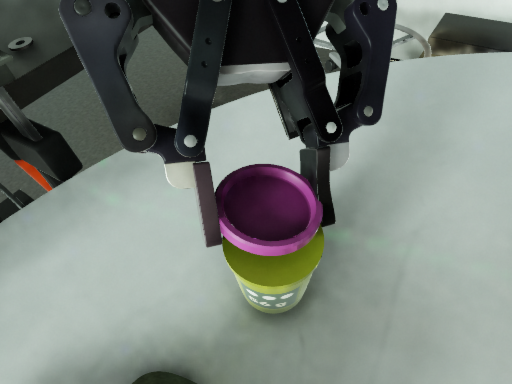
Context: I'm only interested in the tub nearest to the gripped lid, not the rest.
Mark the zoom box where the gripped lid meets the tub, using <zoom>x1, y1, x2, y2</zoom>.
<zoom>190, 140, 390, 340</zoom>
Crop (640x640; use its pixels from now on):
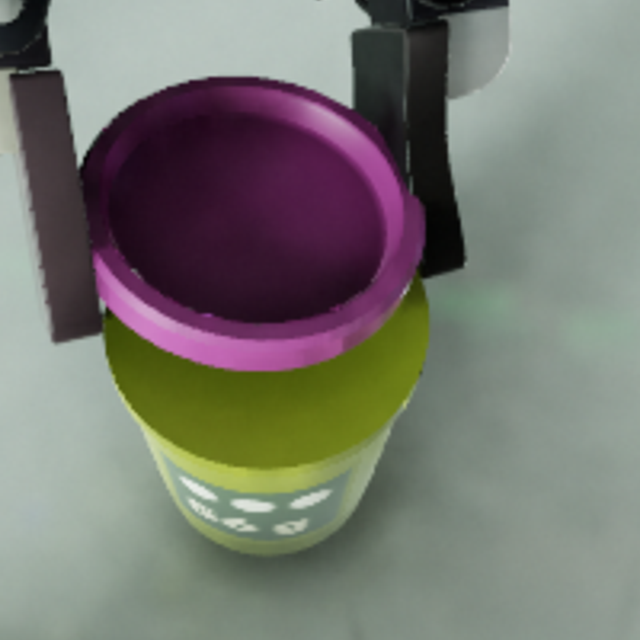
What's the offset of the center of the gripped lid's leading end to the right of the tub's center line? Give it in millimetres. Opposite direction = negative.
-1.4
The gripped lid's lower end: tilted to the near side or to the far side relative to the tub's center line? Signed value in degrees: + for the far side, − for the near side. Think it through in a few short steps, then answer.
Lower end at [245, 221]
10 mm back along its center line: [253, 177]
If it were straight, that would be at [241, 180]
The difference has a component of 2.2 px to the far side
At about 5.68 px/mm, that's 2.2 / 5.68 = 0.4 mm
Its back end leans asin(0.4 / 10) = 2° that way, so its lower end points to the near side
So: -2
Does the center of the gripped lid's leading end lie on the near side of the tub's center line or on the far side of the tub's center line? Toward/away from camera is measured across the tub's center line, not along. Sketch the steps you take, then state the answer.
Lower end at [245, 221], tub at [264, 311]
Gap along the axis ≈ 5.2 mm
Pushed straight on, it lands at [247, 241]
Its miss has a component of 70.7 px to the far side
Scale that way ≈ 5.79 px/mm
Offset = 70.7 / 5.79 = 12.2 mm
So: far side
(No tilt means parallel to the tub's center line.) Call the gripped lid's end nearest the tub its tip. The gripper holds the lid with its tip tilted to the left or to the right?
The tip is tilted to the left.
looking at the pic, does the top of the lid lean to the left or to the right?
right
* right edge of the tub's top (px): [429, 296]
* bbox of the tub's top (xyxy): [103, 182, 427, 469]
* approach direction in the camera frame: [0.09, 0.62, 0.78]
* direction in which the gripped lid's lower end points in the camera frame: [-0.08, 0.66, 0.75]
